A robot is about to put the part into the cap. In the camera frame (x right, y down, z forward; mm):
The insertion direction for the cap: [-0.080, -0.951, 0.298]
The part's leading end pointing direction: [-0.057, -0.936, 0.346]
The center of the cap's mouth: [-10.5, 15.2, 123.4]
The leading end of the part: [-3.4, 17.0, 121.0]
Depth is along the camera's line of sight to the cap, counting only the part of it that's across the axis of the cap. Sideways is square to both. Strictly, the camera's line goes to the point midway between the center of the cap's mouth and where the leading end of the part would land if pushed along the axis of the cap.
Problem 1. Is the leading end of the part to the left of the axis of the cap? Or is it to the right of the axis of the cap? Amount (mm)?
Right, 6.8 mm
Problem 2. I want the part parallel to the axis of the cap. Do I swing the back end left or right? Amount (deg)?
Right, 1 degree
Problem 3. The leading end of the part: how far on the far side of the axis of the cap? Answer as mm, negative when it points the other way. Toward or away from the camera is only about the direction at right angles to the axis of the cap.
-2.1
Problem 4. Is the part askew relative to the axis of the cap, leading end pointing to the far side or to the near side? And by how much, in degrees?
Far side, 3 degrees
